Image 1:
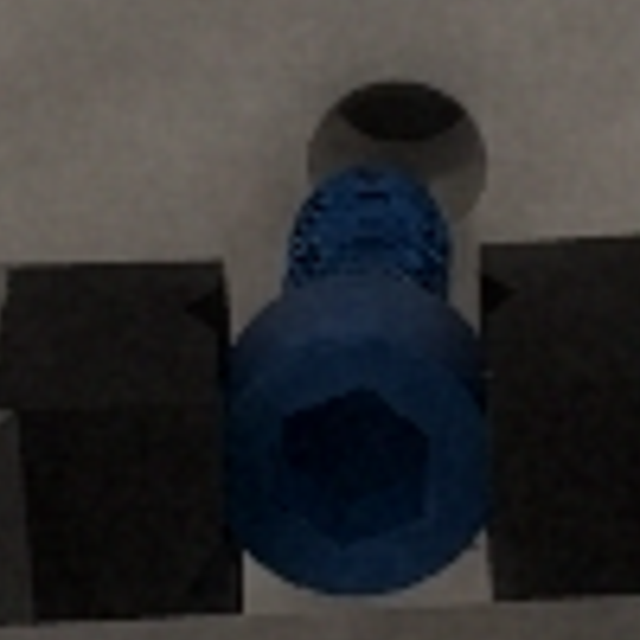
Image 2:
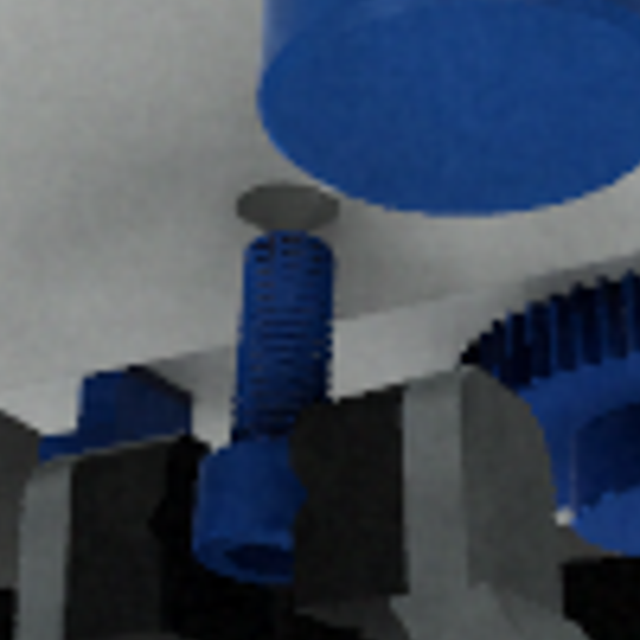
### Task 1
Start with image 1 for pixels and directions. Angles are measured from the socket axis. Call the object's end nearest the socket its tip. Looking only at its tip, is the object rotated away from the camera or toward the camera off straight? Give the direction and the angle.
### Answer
Away from the camera, 3°
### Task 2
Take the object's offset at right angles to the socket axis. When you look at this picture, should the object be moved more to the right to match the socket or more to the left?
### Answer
right
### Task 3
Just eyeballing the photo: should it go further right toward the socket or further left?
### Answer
It should go further right.
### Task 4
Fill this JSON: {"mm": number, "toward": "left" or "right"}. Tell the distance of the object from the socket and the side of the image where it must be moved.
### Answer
{"mm": 1, "toward": "right"}
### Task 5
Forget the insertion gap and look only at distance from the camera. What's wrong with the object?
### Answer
Too far from the camera.
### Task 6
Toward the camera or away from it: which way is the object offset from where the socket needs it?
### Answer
Away
